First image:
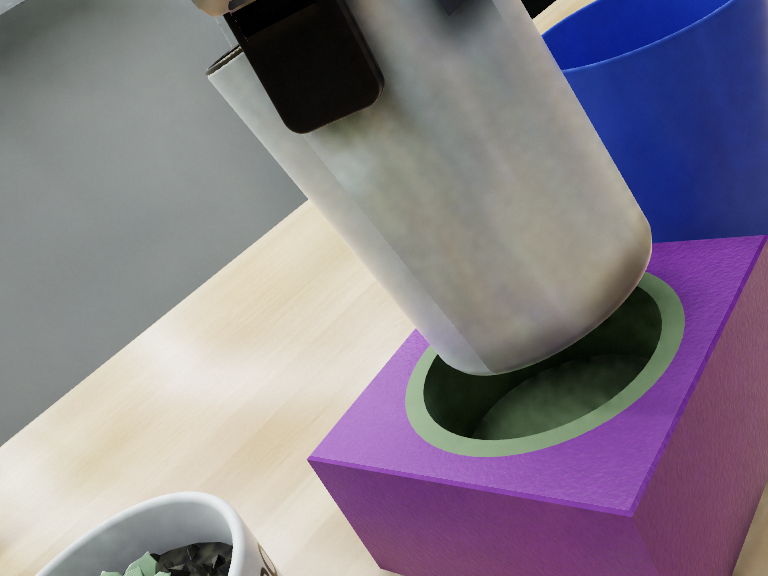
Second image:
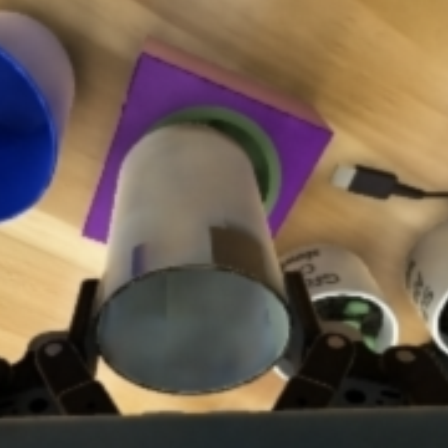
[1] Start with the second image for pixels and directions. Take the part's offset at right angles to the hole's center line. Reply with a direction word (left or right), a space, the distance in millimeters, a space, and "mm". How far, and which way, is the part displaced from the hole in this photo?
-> left 8.6 mm

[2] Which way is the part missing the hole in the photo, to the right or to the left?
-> It's missing it to the left.

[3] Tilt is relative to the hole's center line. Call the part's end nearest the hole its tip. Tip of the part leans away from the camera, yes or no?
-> No

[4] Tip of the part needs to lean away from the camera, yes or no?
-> Yes

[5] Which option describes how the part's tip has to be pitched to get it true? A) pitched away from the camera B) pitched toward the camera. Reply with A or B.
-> A

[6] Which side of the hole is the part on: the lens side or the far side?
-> the lens side

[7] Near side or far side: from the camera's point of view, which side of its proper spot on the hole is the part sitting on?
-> Near side

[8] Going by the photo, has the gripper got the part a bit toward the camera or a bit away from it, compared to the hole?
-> A bit toward the camera, 6.6 mm.
